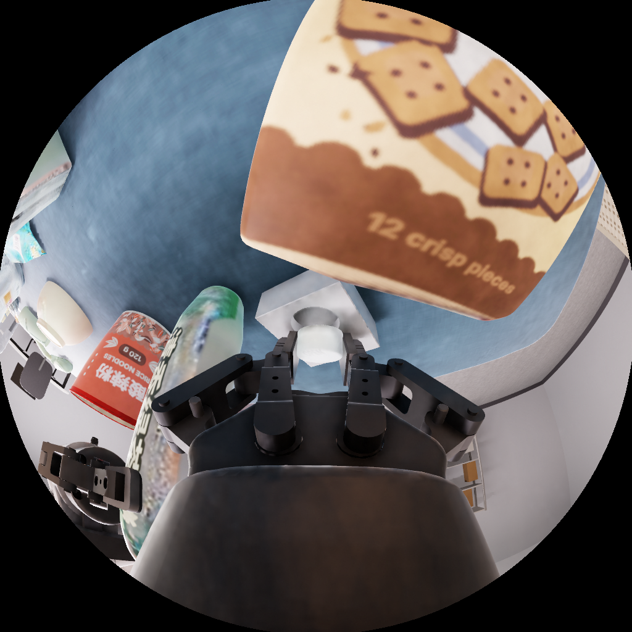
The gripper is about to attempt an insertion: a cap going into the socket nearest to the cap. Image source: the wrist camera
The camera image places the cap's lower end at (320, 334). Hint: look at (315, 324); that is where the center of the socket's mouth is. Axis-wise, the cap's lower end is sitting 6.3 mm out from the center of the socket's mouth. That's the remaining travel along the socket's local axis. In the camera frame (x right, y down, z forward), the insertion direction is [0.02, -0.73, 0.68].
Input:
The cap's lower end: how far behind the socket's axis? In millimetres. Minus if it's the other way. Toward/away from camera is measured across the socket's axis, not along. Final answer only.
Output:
2.9

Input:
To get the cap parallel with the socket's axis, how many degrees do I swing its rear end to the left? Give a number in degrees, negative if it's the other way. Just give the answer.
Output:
-1

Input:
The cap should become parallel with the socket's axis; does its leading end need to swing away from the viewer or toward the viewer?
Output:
Away
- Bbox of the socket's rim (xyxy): [291, 306, 339, 338]
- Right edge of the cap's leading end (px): (342, 334)
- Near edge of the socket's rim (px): (315, 306)
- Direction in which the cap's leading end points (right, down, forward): [0.03, -0.89, 0.45]
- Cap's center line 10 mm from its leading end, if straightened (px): (320, 346)
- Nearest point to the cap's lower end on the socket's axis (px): (315, 331)
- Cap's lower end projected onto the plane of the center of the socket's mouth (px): (320, 326)
